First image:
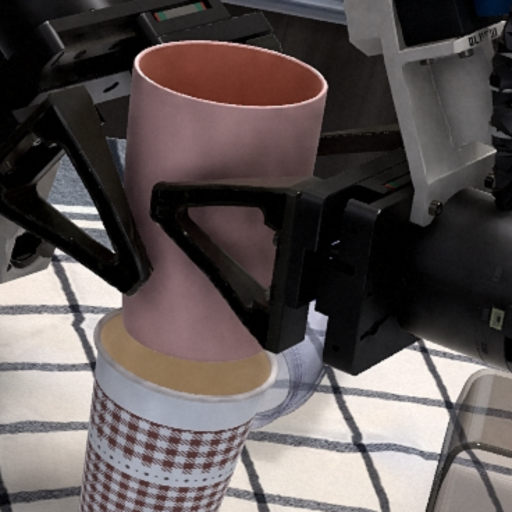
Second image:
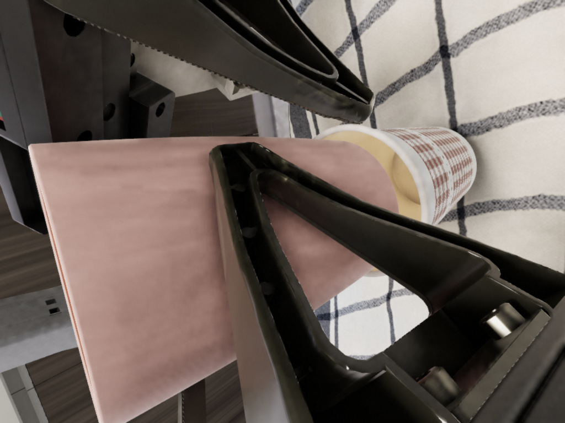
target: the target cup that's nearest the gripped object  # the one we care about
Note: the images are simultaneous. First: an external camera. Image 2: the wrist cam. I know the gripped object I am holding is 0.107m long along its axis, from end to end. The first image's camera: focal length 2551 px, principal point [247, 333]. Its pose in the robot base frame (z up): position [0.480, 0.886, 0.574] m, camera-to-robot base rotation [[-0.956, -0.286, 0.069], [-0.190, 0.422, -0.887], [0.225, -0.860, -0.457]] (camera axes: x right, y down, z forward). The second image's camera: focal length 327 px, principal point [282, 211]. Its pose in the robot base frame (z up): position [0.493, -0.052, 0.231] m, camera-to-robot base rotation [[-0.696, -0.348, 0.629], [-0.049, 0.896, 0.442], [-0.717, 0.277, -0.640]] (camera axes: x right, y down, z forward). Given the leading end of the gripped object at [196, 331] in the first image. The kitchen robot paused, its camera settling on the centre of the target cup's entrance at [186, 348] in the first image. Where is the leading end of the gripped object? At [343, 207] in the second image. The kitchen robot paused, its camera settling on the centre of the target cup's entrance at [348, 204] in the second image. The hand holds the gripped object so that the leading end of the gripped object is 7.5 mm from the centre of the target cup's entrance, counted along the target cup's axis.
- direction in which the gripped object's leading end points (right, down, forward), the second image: [0.79, -0.20, 0.59]
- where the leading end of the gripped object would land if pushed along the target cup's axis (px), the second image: [352, 202]
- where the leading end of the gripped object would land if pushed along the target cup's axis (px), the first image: [192, 348]
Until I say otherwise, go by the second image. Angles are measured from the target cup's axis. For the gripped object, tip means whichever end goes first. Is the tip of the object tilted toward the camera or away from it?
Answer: toward
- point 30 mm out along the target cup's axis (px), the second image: [306, 224]
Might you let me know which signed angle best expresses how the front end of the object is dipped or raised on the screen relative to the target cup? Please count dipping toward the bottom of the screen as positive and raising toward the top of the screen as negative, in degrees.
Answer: +6°
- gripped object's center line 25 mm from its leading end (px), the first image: [204, 273]
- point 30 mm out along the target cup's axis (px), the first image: [203, 281]
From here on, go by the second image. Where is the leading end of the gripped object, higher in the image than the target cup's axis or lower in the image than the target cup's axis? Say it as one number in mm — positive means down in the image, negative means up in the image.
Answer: -0.1
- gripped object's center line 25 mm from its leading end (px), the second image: [301, 219]
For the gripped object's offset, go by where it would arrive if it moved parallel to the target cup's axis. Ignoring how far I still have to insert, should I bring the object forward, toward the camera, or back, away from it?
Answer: I should bring it back.
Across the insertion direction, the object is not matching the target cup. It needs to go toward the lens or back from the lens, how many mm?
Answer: Back from the lens, 2.7 mm.
